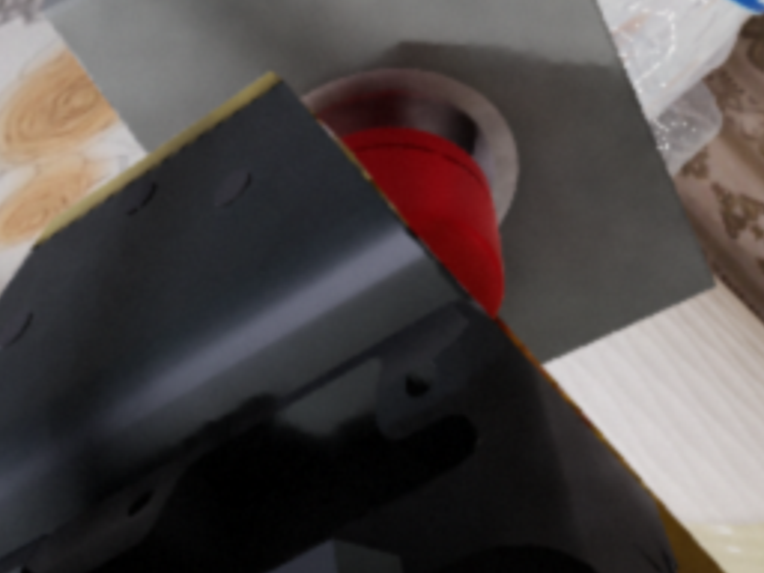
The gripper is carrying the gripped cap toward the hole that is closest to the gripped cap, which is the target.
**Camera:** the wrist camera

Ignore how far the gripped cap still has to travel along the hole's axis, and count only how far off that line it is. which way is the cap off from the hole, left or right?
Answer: right
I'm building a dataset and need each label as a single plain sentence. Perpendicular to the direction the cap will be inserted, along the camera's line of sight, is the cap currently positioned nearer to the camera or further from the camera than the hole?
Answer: It is positioned further from the camera.
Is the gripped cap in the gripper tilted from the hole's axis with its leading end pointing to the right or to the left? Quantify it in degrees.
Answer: 10 degrees right
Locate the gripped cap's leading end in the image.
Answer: (392,205)
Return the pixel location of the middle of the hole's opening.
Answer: (382,187)
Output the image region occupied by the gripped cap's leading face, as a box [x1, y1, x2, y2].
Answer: [294, 125, 492, 277]
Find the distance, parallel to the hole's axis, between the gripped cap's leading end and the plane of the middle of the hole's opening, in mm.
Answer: 2.8 mm
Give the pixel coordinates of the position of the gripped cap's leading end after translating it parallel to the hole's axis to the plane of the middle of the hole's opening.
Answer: (389,192)
